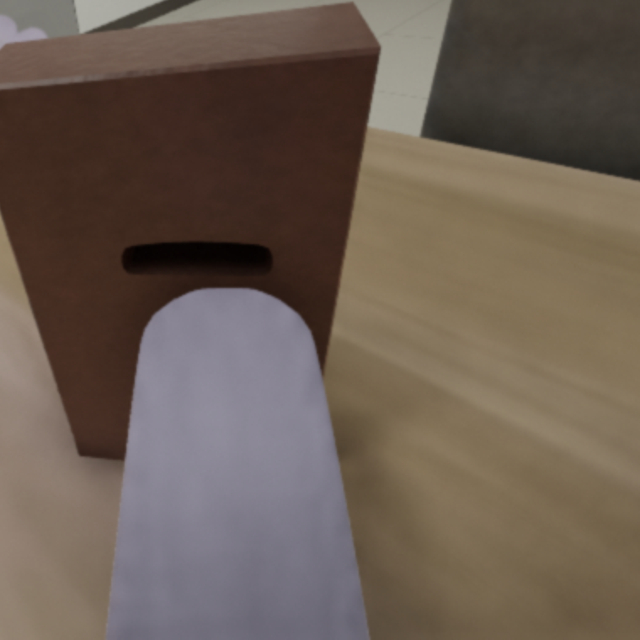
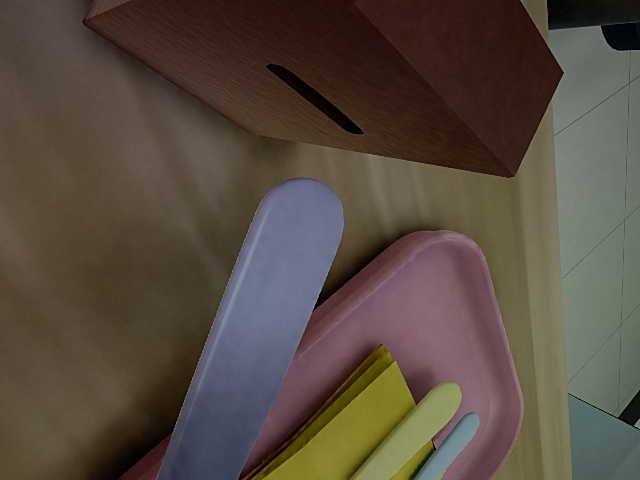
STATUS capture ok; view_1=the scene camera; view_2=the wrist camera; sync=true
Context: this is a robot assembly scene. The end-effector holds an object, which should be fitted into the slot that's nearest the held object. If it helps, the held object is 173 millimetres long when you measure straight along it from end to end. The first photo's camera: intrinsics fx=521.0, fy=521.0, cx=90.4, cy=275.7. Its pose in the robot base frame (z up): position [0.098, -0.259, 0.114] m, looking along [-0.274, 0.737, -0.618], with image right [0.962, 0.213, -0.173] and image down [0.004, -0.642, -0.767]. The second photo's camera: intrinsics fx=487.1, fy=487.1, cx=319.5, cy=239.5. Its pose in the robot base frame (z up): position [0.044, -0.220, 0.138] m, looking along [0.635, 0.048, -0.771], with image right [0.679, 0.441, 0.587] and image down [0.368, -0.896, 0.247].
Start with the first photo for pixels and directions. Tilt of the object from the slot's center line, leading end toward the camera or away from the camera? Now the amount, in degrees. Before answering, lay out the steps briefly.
Leading end at (228, 292)
30 mm back along its center line: (222, 506)
If it were straight, that would be at (221, 520)
The difference has a component of 12.4 px toward the camera
At about 5.52 px/mm, that's 12.4 / 5.52 = 2.2 mm
Its rear end leans asin(2.2 / 30) = 4° that way, so its leading end points away from the camera
=> Away, 4 deg
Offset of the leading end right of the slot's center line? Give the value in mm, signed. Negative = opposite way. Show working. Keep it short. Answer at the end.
Leading end at (228, 292), slot at (194, 258)
Gap along the axis ≈ 13.4 mm
Pushed straight in, it lands at (229, 232)
Its miss has a component of 33.7 px right
Scale that way ≈ 6.68 px/mm
Offset = 33.7 / 6.68 = 5.0 mm
=> 5.0
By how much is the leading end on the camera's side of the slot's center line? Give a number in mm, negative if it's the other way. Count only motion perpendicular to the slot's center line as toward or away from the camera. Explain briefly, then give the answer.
The first photo: leading end at (228, 292), slot at (194, 258)
The second photo: leading end at (323, 183), slot at (319, 102)
Let g be the gap along the axis, d the offset away from the first photo's camera, and s the offset to the right in the first photo
s ≈ 5.0 mm
In the first photo it looks 4.0 mm out along the axis: 0.62 g + 0.78 d - 0.04 s = 4.0
In the second photo it looks 12.5 mm out along the axis: 0.96 g + 0.23 d + 0.17 s = 12.5
Solving: g = 13.4 mm, d = -5.3 mm
=> 5.3
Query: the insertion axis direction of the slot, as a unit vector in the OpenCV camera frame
[0.21, -0.64, 0.74]
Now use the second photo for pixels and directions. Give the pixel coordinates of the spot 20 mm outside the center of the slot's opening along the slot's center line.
(271, 198)
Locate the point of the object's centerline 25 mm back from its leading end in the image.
(267, 310)
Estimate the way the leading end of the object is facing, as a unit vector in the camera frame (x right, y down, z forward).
[0.39, -0.91, 0.10]
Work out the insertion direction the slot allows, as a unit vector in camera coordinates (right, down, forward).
[0.44, -0.90, 0.05]
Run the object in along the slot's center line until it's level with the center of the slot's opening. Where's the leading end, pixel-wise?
(355, 119)
